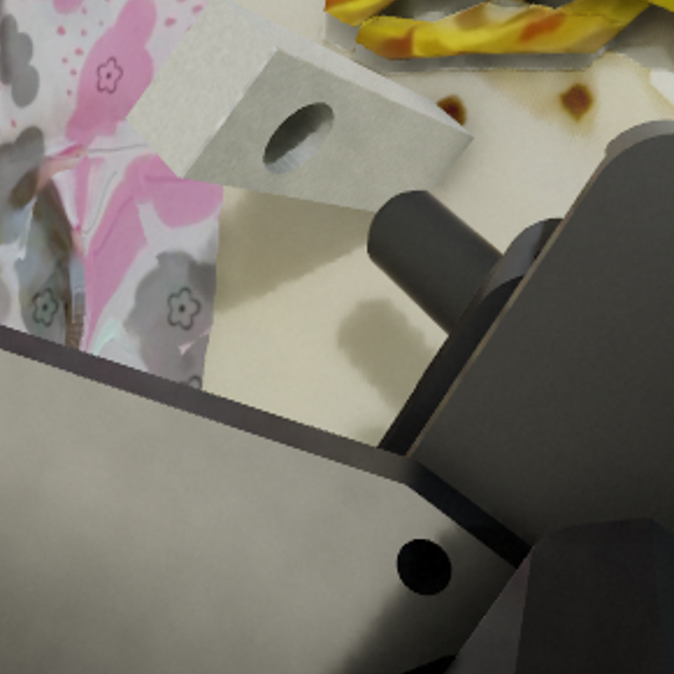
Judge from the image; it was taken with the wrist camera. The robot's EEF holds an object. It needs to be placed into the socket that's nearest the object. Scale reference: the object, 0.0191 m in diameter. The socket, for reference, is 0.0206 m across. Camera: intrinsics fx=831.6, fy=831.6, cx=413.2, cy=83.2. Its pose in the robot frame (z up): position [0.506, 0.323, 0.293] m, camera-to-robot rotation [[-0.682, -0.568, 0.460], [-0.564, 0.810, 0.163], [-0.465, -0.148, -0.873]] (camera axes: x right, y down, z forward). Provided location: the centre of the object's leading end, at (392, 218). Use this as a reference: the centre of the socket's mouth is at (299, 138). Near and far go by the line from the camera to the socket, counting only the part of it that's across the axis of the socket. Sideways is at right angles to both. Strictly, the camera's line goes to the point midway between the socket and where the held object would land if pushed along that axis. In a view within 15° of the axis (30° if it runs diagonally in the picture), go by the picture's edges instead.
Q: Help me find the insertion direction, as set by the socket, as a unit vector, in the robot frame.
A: [1.00, 0.00, 0.00]

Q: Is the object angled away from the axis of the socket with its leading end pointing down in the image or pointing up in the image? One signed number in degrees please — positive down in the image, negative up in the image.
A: 1

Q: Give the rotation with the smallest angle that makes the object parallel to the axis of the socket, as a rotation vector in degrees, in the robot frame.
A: [0, -6, -4]

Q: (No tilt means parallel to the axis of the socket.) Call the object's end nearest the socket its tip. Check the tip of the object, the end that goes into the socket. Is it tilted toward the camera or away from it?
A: Away from it

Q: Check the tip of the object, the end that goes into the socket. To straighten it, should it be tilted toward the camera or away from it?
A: Toward the camera
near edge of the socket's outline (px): (282, 122)
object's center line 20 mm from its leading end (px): (457, 276)
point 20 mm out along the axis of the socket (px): (355, 192)
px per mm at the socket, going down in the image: 4.3
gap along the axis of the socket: 3.07 cm
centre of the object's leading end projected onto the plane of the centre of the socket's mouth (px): (303, 133)
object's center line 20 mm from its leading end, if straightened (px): (458, 281)
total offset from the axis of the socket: 0.16 cm
